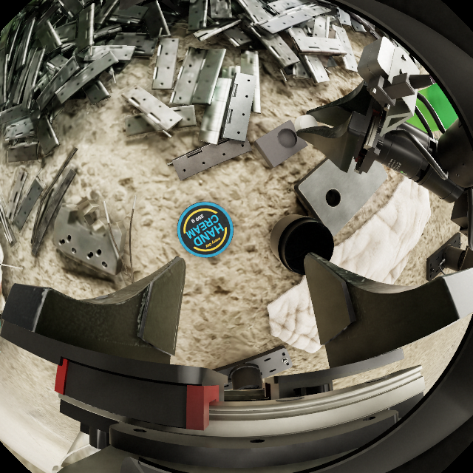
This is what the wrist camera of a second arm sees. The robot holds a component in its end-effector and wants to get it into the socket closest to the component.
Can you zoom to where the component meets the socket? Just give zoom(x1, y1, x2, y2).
zoom(250, 100, 350, 200)
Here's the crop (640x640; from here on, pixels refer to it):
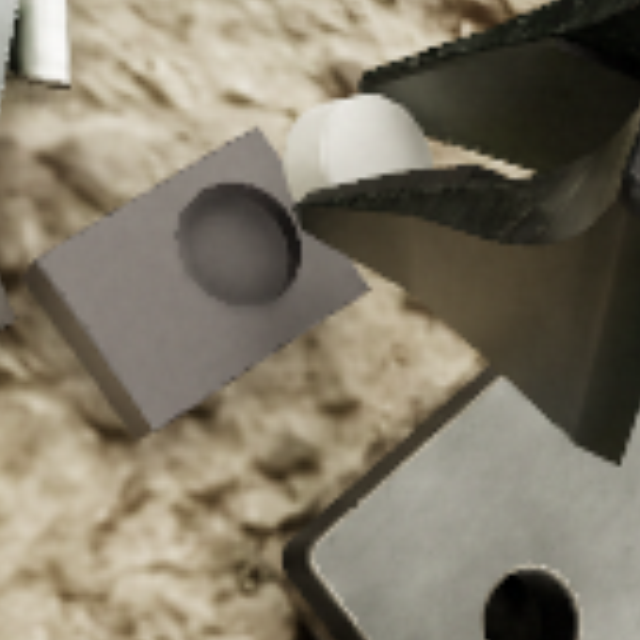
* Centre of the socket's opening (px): (239, 243)
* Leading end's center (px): (338, 170)
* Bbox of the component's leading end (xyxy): [282, 105, 391, 236]
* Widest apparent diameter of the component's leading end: 135 px
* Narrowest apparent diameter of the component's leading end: 105 px
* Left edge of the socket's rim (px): (176, 238)
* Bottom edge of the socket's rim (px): (241, 306)
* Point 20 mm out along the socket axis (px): (266, 223)
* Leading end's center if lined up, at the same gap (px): (309, 191)
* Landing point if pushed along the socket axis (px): (266, 224)
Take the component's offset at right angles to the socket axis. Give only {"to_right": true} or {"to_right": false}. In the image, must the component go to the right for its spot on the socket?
{"to_right": false}
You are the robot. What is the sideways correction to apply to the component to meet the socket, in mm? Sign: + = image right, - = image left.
-7.1 mm
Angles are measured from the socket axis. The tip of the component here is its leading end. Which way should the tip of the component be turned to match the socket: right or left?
Right
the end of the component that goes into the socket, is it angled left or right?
left
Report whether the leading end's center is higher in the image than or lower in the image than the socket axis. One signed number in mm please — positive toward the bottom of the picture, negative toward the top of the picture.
-5.9
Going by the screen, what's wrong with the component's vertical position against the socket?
It's high
